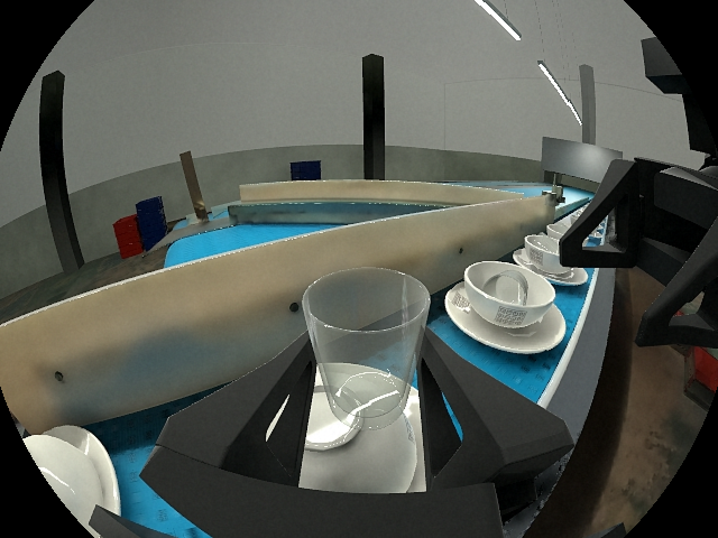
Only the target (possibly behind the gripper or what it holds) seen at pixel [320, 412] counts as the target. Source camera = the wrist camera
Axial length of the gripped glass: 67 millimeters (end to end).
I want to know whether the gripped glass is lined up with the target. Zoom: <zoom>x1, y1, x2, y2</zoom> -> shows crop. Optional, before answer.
<zoom>230, 230, 510, 510</zoom>
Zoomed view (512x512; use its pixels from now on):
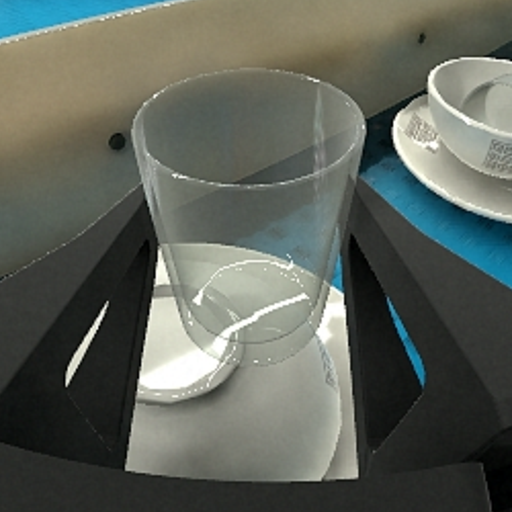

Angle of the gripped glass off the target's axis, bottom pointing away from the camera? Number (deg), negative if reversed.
0

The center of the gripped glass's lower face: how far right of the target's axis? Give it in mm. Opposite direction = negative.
25

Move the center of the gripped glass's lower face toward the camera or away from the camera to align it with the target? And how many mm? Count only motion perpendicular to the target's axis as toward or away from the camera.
toward, 3 mm

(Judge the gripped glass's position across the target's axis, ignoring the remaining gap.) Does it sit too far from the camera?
Yes.

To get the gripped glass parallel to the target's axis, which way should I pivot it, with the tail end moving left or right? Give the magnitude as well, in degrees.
right, 1°

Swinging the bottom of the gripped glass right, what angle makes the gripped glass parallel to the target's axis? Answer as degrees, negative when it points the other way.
-1

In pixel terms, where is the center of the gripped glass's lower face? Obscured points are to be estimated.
[251, 312]

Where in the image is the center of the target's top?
[165, 333]

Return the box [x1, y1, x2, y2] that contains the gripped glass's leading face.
[184, 263, 319, 369]

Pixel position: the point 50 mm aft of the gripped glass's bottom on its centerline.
[250, 179]

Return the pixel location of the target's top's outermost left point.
[87, 335]

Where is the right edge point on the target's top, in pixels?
[245, 327]

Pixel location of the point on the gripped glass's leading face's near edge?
[261, 368]

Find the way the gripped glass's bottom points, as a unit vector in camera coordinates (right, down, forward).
[0.03, 0.91, 0.42]

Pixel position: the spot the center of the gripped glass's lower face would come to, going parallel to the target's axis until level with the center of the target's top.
[251, 317]
